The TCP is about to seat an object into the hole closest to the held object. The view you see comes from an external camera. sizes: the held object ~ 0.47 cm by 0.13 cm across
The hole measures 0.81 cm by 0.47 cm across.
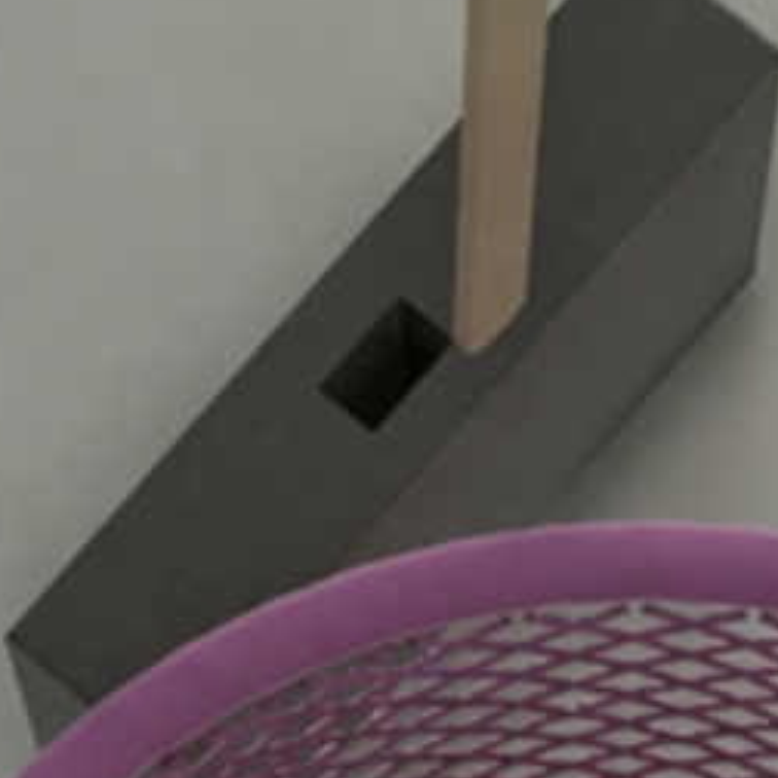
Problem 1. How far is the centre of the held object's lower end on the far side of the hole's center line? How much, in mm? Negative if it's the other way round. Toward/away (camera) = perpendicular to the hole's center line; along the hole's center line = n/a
-5.9

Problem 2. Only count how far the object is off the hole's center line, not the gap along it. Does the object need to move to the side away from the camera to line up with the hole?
Yes

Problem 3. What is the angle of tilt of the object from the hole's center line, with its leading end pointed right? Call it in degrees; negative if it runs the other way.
-1

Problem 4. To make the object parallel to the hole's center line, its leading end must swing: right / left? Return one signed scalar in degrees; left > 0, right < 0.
-1

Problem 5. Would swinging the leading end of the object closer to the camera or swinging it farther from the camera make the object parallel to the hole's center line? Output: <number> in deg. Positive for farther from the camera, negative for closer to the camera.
-2

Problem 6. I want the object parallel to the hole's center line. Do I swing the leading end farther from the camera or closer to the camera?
closer

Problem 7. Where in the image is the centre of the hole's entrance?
(386, 364)

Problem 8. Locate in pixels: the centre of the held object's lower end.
(488, 327)

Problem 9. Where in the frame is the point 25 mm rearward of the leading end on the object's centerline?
(496, 195)

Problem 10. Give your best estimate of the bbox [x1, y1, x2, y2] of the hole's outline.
[317, 294, 456, 433]

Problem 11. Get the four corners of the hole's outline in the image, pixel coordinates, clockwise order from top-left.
(399, 294), (456, 339), (373, 433), (317, 388)

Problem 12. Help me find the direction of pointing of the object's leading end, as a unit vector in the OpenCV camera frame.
[0.05, 0.21, 0.98]

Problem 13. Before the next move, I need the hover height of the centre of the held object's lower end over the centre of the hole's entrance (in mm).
24.4

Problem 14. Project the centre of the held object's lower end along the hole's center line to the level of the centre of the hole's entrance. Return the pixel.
(488, 450)

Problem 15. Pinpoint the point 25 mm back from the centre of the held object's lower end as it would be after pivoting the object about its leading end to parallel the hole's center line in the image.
(489, 181)
